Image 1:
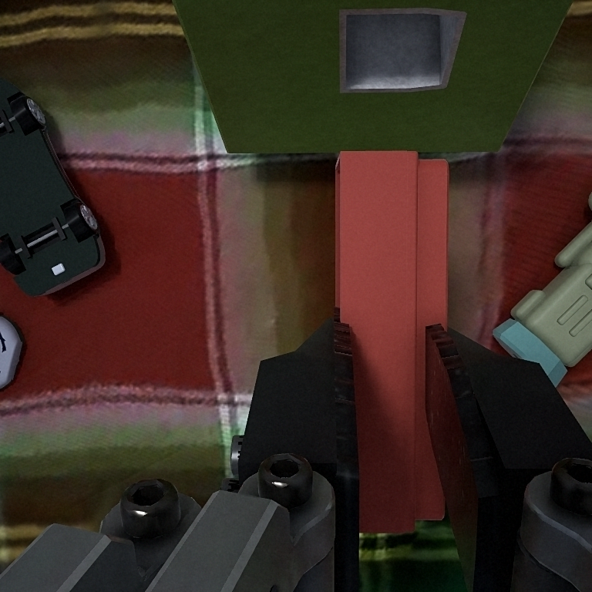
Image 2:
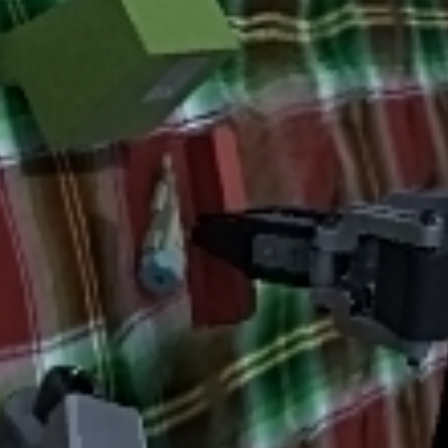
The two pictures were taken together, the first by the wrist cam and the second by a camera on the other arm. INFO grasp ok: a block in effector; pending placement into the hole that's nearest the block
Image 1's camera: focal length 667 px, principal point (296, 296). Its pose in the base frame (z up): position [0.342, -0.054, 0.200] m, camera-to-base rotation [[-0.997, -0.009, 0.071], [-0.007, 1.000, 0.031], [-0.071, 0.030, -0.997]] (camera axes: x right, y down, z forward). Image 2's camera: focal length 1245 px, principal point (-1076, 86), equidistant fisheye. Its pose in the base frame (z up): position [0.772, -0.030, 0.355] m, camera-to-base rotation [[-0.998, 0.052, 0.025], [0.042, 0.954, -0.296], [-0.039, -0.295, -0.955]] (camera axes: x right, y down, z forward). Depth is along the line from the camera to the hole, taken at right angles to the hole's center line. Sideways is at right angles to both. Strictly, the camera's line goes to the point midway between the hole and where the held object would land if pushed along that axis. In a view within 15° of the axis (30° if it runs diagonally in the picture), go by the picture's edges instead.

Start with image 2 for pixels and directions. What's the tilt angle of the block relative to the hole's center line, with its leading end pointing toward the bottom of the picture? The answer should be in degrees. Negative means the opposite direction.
-16

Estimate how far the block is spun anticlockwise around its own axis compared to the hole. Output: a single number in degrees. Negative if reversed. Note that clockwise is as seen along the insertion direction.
-3

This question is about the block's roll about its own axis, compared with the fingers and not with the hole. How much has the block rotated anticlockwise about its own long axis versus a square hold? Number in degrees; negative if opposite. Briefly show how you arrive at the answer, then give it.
Across its leading end, its midline runs from (178, 140) to (224, 125)
Square in the fingers, that would run from (179, 140) to (223, 125)
So it's rolled about 2° clockwise
So: -2

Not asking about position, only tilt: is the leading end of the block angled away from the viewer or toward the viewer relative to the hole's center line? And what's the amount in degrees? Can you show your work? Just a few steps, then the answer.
If it were straight, the block would be seen about 76° from end-on
It's seen about 87° from end-on
Its tail end leans 87 - 76 = 11° away from the viewer, so its leading end points toward the viewer
So: toward, 11°

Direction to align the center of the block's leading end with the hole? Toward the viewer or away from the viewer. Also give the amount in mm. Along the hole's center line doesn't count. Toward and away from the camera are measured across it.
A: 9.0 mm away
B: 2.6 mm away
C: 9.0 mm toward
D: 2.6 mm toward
B

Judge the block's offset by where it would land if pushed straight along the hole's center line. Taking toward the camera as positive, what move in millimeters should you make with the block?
-2.6 mm

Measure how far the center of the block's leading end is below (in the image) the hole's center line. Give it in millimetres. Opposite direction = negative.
-0.2

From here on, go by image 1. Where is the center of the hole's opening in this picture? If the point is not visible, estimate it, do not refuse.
(397, 54)

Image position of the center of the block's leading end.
(387, 159)

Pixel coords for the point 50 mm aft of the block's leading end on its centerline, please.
(386, 423)

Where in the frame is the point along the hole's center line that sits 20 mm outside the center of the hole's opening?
(398, 147)

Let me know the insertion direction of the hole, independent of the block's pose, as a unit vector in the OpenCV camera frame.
[0.03, -0.97, 0.25]

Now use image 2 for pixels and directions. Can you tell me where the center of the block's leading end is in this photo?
(201, 133)

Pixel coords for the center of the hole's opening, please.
(175, 79)

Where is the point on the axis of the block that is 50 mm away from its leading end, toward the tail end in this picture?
(222, 275)

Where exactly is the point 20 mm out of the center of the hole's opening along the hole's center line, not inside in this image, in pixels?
(197, 127)

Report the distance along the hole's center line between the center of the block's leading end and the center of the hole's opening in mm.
23.2 mm

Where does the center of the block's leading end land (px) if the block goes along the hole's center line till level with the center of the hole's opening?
(174, 77)

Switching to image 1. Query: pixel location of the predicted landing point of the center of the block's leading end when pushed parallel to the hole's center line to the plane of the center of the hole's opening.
(386, 50)

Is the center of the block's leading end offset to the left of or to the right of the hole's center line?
left
